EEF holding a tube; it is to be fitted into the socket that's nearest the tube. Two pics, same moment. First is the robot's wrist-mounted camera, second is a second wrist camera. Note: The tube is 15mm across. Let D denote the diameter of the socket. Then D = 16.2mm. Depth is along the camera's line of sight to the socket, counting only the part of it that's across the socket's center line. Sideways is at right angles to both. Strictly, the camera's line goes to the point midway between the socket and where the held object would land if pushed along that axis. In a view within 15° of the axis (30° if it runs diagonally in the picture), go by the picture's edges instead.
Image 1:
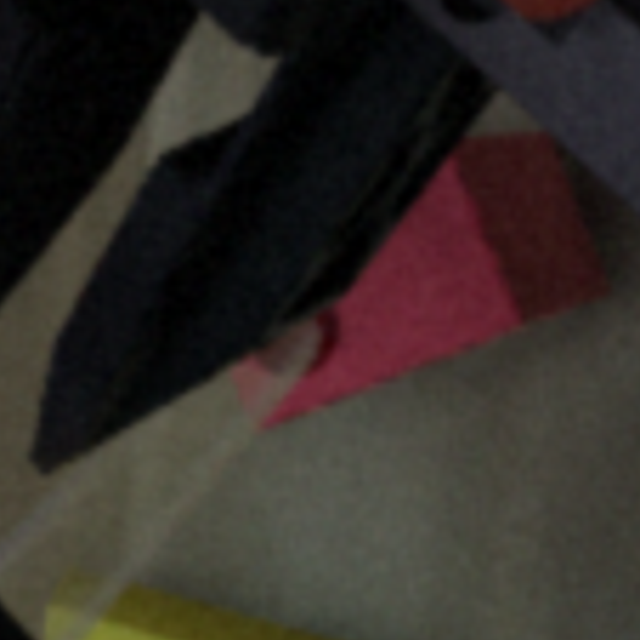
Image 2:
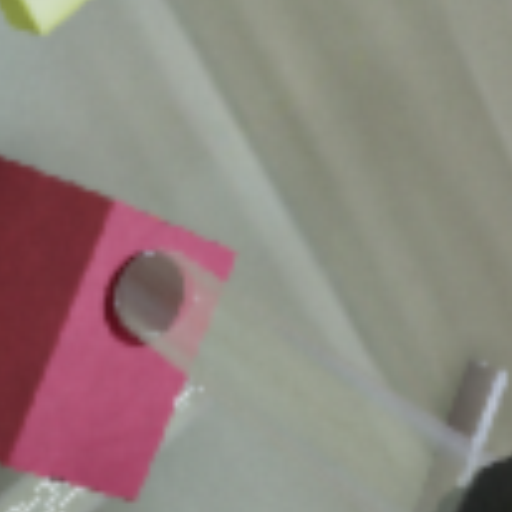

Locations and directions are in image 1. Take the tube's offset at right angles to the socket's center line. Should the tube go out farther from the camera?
No
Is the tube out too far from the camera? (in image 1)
Yes
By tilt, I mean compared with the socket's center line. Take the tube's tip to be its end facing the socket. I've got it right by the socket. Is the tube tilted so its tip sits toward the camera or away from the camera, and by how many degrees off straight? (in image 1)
Tip away from the camera, 7°
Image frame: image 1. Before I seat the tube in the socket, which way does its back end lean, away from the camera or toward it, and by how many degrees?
Toward the camera, by 7 degrees.
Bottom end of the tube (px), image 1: (273, 335)
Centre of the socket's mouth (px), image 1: (290, 327)
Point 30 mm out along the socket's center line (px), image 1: (199, 350)
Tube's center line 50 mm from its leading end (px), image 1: (169, 449)
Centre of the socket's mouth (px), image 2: (144, 298)
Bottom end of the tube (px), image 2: (157, 293)
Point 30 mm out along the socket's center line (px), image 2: (260, 350)
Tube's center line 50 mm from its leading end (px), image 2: (292, 389)
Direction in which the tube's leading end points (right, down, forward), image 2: [-0.31, -0.17, 0.94]
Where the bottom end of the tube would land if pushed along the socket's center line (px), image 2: (146, 288)
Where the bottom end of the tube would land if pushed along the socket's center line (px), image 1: (282, 333)
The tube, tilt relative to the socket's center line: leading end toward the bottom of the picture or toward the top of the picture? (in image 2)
Up
